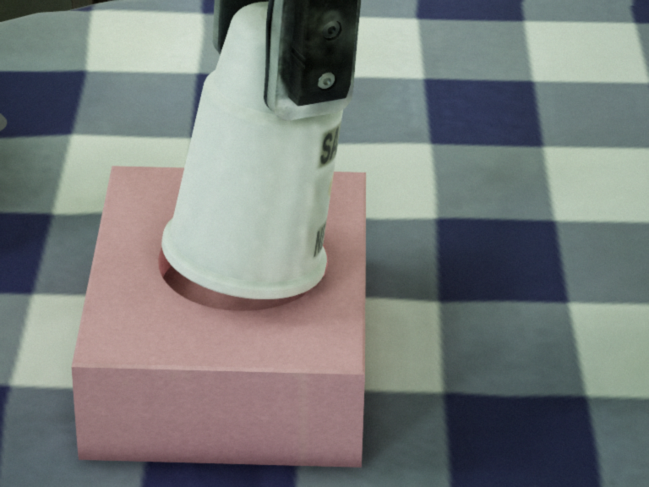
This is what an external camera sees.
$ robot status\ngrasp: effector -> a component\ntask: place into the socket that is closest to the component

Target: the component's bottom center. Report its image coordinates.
[243, 256]
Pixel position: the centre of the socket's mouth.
[243, 259]
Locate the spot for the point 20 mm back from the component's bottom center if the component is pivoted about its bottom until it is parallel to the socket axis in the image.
[242, 195]
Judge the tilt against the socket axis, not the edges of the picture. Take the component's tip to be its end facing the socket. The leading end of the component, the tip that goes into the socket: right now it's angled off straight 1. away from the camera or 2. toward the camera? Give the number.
2
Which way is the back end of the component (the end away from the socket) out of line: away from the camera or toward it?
Away from the camera
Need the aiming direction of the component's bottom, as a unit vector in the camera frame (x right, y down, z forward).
[-0.18, 0.86, 0.48]
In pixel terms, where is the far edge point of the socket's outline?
[242, 211]
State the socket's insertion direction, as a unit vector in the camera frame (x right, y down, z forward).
[-0.02, 0.81, 0.58]
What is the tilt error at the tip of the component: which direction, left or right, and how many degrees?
Left, 10°
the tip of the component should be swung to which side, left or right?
right
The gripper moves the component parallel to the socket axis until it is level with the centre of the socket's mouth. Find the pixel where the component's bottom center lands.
[243, 274]
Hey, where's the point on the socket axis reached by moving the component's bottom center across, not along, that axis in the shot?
[243, 241]
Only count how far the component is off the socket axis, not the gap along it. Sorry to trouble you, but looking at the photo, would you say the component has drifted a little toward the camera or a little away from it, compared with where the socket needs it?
toward
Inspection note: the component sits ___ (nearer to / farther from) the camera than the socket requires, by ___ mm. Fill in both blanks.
Nearer to, 7.1 mm
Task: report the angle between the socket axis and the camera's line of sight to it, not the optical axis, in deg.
54
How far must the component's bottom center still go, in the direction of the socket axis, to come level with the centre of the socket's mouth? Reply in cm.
0.61 cm
